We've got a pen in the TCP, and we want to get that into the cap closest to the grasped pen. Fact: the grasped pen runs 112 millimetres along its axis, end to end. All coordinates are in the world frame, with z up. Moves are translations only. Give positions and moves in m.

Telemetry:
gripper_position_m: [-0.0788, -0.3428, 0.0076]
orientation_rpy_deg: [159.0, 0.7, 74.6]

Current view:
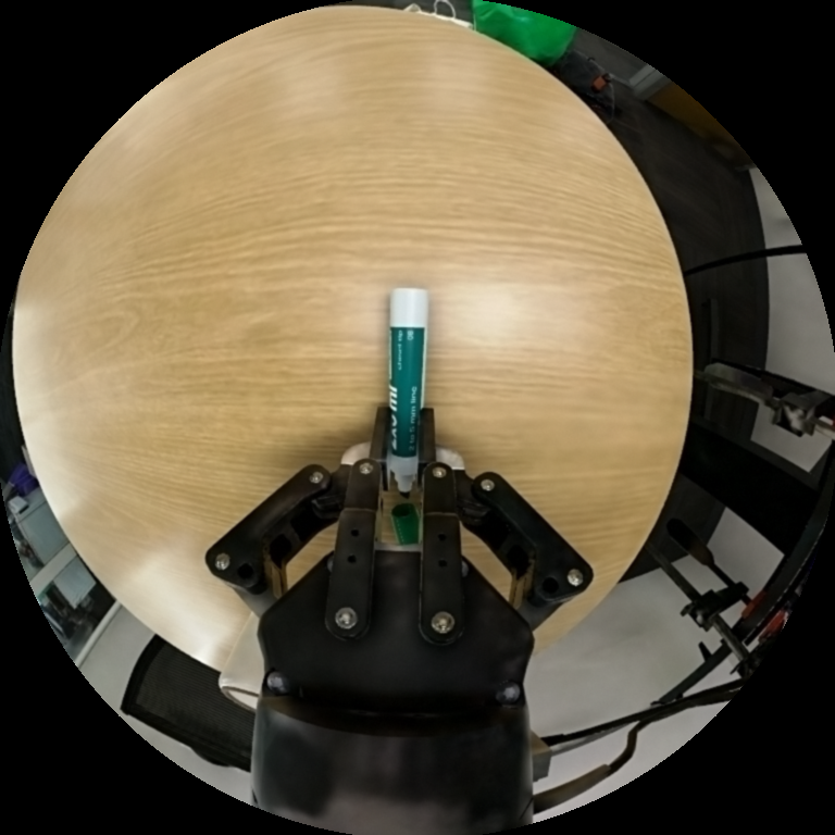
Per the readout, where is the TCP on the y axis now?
-0.3428 m

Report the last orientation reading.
[159.0, 0.7, 74.6]

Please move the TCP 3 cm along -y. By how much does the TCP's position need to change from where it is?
[0.0000, -0.0300, 0.0000]
